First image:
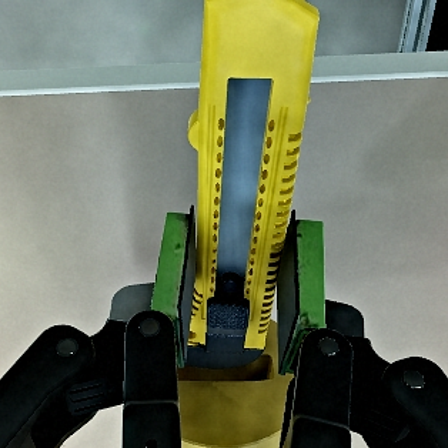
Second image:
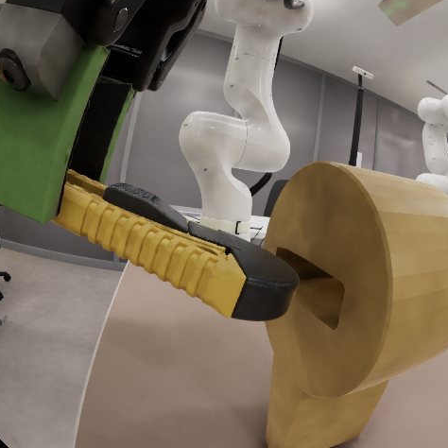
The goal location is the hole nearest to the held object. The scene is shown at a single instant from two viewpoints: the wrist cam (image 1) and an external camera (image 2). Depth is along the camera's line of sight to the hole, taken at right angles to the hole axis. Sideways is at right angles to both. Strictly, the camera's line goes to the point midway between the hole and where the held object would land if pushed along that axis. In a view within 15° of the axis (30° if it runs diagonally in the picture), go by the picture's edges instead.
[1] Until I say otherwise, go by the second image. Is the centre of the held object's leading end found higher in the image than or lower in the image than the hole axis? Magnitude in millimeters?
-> 0.1 mm lower
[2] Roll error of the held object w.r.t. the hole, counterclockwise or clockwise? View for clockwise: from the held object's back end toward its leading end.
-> clockwise
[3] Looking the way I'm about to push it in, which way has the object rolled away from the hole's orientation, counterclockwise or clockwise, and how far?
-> Clockwise, 4°.
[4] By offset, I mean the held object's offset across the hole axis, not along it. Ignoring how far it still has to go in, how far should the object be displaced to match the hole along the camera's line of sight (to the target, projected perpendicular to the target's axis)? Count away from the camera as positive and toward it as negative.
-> +4.1 mm
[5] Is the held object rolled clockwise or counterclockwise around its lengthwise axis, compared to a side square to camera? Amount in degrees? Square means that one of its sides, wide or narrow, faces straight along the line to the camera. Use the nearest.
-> 17 degrees clockwise
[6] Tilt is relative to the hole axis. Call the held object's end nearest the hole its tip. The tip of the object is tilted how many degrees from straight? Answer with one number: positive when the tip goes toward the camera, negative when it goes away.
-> -5°
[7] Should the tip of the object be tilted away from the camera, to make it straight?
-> No
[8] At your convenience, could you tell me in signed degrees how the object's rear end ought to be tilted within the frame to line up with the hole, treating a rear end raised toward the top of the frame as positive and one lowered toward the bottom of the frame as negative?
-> -13°
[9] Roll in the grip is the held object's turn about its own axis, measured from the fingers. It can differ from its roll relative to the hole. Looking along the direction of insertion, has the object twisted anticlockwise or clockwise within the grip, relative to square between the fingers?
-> anticlockwise
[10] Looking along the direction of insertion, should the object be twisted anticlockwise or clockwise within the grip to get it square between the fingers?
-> clockwise
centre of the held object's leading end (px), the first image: (210, 359)
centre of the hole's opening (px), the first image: (220, 367)
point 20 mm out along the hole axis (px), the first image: (221, 333)
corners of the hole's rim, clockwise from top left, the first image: (167, 354), (271, 353), (275, 381), (166, 382)
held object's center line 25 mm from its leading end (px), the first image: (211, 327)
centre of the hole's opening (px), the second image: (300, 280)
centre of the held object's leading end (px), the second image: (286, 281)
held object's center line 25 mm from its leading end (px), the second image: (199, 256)
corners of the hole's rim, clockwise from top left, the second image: (277, 243), (346, 280), (336, 334), (272, 279)
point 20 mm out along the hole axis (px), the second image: (235, 280)
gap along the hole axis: 6.6 mm
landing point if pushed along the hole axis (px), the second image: (307, 280)
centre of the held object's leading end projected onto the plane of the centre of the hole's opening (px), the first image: (210, 370)
